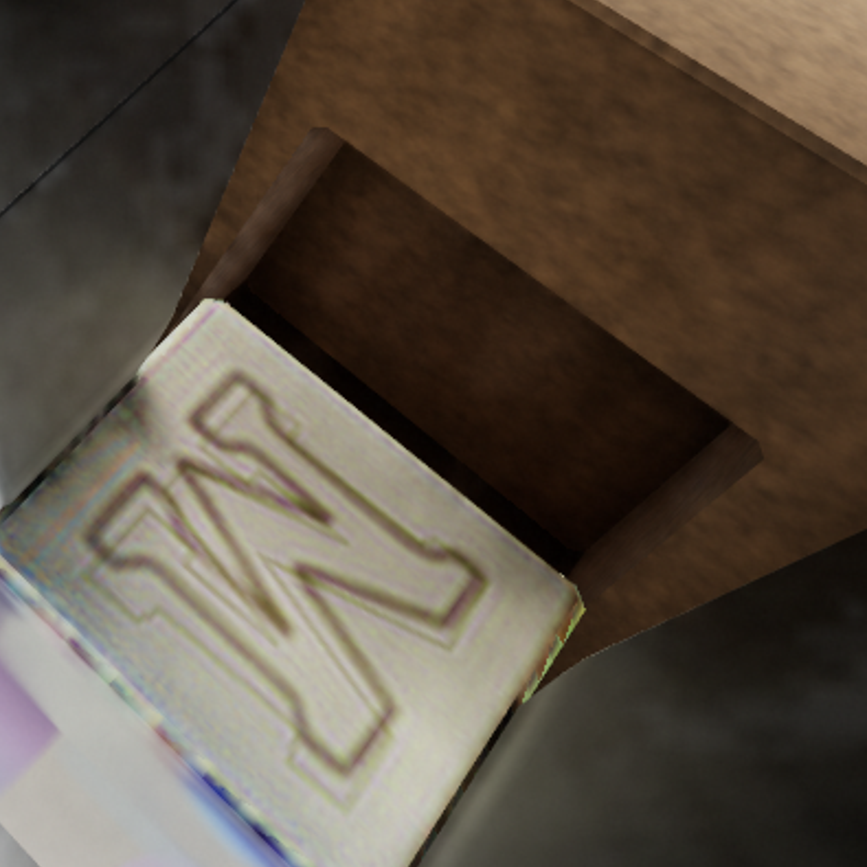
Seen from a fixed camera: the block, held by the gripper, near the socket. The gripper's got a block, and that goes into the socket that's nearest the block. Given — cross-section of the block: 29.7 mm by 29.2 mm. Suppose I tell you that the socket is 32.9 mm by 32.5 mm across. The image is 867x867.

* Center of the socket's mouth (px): (406, 406)
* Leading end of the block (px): (308, 516)
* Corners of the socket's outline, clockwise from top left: (316, 120), (774, 451), (492, 683), (140, 373)
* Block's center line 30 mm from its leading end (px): (81, 793)
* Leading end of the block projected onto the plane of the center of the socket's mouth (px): (341, 479)
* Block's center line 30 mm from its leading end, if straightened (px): (92, 758)
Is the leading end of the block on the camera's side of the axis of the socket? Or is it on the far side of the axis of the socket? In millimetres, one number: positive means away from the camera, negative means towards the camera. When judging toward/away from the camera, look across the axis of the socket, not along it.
10
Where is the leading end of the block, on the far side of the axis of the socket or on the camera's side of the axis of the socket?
Far side
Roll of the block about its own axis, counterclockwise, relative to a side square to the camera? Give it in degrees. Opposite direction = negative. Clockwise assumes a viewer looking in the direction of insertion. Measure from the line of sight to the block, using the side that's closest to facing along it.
-3
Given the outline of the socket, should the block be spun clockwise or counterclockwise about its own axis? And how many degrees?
Counterclockwise, 1 degree
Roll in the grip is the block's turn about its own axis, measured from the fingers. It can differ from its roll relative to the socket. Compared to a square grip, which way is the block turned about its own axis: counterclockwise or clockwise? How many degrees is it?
Clockwise, 1 degree
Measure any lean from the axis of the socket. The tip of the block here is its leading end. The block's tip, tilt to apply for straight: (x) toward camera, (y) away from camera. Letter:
y
